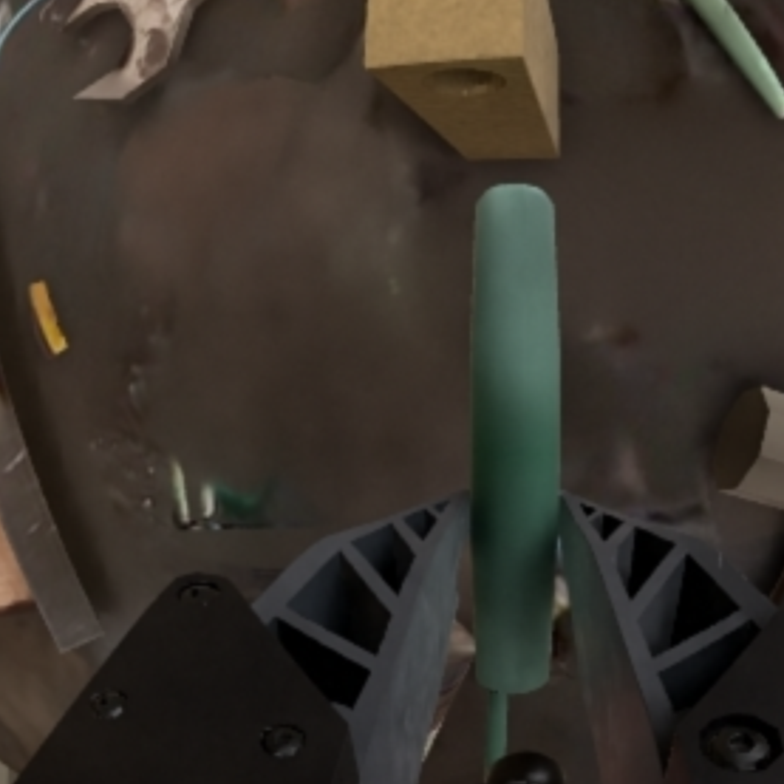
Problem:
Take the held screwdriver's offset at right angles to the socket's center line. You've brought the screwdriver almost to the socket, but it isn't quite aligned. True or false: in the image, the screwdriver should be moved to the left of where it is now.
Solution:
True
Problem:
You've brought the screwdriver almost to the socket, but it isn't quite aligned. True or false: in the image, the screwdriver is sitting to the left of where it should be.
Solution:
False
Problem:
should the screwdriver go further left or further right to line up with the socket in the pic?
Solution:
further left
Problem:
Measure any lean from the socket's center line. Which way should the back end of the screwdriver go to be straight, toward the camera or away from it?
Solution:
Away from the camera, by 8°.
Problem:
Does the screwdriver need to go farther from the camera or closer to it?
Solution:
Farther from the camera, by 5.2 mm.
